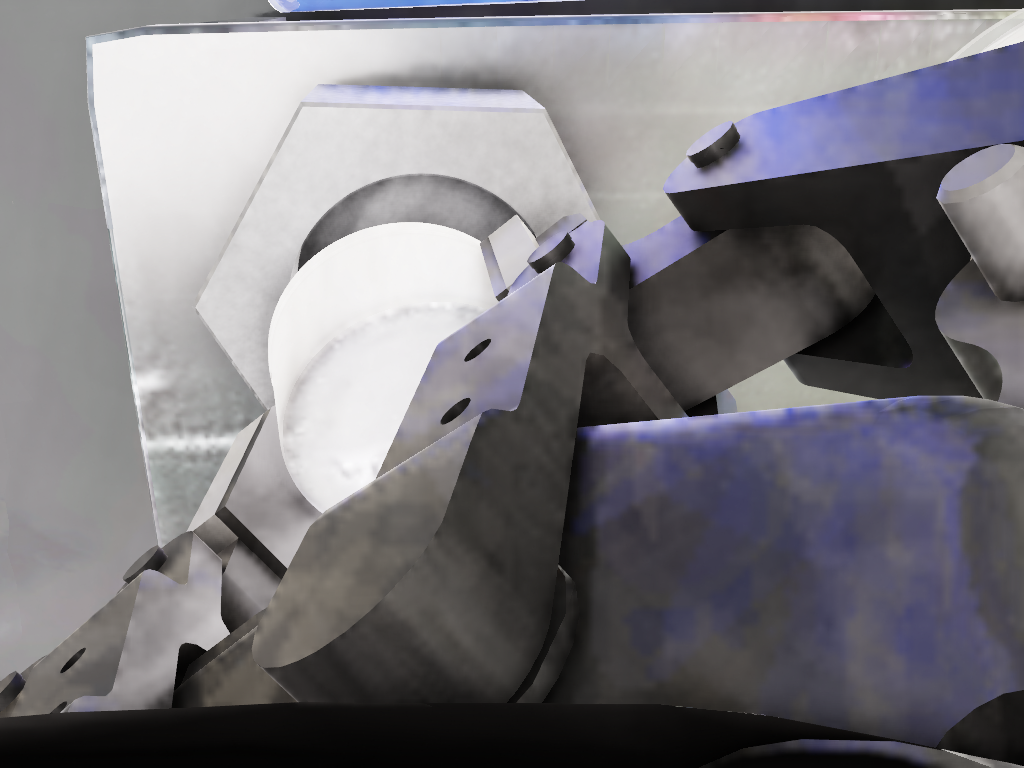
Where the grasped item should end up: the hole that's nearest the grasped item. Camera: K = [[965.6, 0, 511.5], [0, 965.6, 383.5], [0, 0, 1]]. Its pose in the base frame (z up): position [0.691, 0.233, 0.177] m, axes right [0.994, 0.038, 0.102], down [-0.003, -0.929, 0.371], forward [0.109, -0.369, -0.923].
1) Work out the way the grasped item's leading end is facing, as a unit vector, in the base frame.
[-0.14, 0.17, -0.98]
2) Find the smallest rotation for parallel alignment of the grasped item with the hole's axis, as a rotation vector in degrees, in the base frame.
[-10, -8, 0]
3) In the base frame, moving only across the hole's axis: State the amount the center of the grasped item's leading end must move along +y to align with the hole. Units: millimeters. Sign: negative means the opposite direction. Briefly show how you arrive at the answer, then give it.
Move right ≈ 3.2 mm, along [1.00, 0.03, 0.00]
Move farther from the camera ≈ -4.4 mm, along [0.03, -1.00, 0.00]
y: 3.2 × 0.03 + -4.4 × -1.0 = 4.5 mm
Answer: 4.5
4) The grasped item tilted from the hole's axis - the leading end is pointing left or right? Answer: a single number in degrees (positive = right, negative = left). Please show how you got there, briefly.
Leading end at (404, 346)
10 mm back along its center line: (413, 379)
If it were straight, that would be at (404, 369)
The difference has a component of 9.3 px right
At about 6.96 px/mm, that's 9.3 / 6.96 = 1.3 mm
Its tail end leans asin(1.3 / 10) = 7° that way, so its leading end points left
Answer: -7
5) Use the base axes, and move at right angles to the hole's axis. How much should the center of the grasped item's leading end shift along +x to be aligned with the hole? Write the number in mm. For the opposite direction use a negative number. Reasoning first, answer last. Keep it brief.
Move right ≈ 3.2 mm, along [1.00, 0.03, 0.00]
Move farther from the camera ≈ -4.4 mm, along [0.03, -1.00, 0.00]
x: 3.2 × 1.0 + -4.4 × 0.03 = 3.1 mm
Answer: 3.1
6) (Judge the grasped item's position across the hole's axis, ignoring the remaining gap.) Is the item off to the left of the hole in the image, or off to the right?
It's off to the left.
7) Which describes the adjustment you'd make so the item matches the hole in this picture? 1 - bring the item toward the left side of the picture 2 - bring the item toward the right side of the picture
2
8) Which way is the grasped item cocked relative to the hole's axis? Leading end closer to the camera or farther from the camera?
Closer
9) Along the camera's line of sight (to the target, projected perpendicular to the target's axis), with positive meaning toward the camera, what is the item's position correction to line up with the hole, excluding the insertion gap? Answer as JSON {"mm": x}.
{"mm": 4.4}
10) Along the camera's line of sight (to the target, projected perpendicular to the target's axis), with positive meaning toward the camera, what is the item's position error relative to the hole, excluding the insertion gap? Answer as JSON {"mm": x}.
{"mm": -4.4}
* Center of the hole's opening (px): (423, 308)
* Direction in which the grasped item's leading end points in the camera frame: [-0.23, -0.52, 0.82]
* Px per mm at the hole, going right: 6.4
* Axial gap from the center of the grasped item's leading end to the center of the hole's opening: 5.0 mm
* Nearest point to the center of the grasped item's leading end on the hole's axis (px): (424, 318)
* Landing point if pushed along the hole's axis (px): (404, 335)
